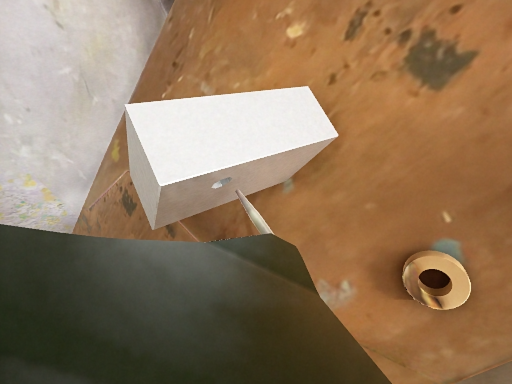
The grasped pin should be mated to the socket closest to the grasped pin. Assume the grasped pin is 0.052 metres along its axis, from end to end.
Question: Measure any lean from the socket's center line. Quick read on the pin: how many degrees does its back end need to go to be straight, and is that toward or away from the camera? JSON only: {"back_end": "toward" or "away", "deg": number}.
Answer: {"back_end": "away", "deg": 8}

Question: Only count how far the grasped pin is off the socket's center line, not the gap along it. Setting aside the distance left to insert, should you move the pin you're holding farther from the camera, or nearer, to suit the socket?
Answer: Nearer

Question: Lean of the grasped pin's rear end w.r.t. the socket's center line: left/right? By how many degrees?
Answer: 8° right

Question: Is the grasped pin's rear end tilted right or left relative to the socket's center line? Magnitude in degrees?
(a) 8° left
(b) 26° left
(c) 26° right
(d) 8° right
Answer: d

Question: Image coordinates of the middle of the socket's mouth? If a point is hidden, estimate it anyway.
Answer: [222, 182]

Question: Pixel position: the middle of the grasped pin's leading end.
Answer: [236, 189]

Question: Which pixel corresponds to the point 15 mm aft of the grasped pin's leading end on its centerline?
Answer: [254, 216]

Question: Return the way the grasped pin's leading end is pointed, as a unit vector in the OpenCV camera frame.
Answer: [-0.56, -0.77, 0.31]

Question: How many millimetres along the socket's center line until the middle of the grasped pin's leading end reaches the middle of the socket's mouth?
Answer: 4.3 mm

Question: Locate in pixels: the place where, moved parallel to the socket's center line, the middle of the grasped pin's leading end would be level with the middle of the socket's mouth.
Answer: [232, 181]

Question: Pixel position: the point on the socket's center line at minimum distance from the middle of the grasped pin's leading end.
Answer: [226, 191]
